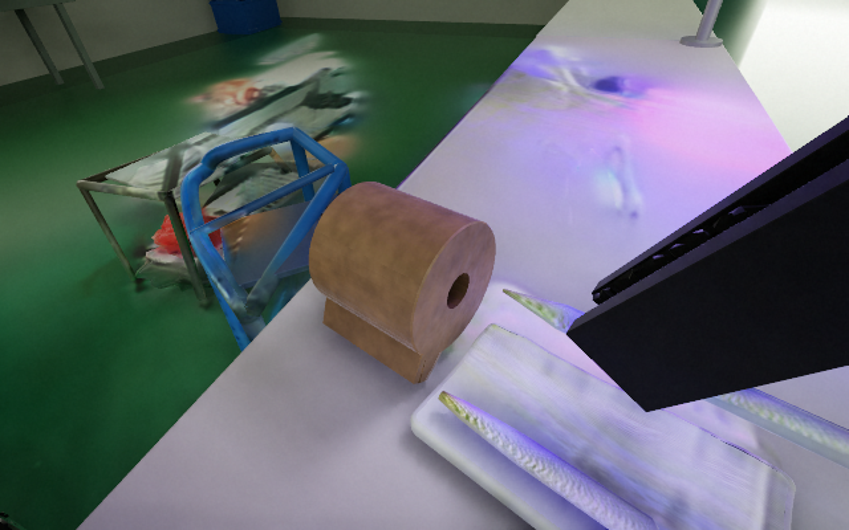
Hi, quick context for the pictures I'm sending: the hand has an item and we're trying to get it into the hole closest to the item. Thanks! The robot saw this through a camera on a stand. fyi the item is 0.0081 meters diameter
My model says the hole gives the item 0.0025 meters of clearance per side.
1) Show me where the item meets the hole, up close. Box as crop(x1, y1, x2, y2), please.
crop(400, 200, 590, 390)
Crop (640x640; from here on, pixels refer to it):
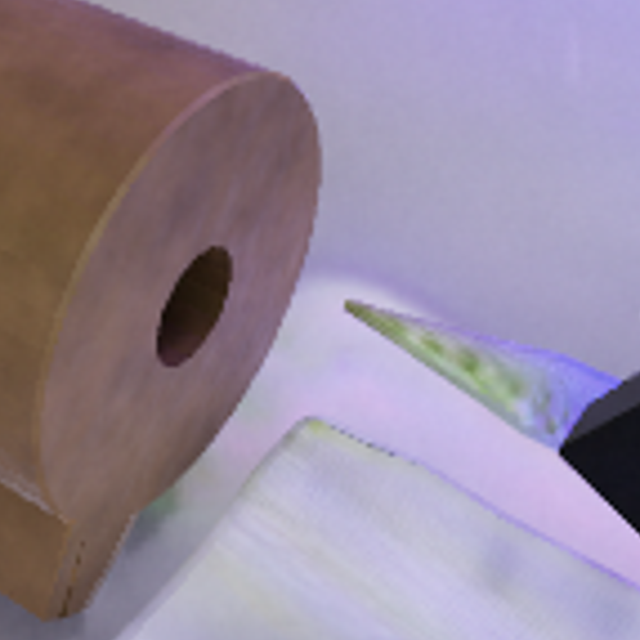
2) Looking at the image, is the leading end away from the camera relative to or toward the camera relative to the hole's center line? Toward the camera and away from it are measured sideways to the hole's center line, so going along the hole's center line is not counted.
Away
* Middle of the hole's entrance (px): [195, 307]
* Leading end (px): [345, 303]
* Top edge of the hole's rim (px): [223, 247]
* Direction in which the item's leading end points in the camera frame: [-0.79, -0.38, 0.47]
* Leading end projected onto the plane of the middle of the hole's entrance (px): [232, 252]
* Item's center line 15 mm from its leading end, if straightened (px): [489, 369]
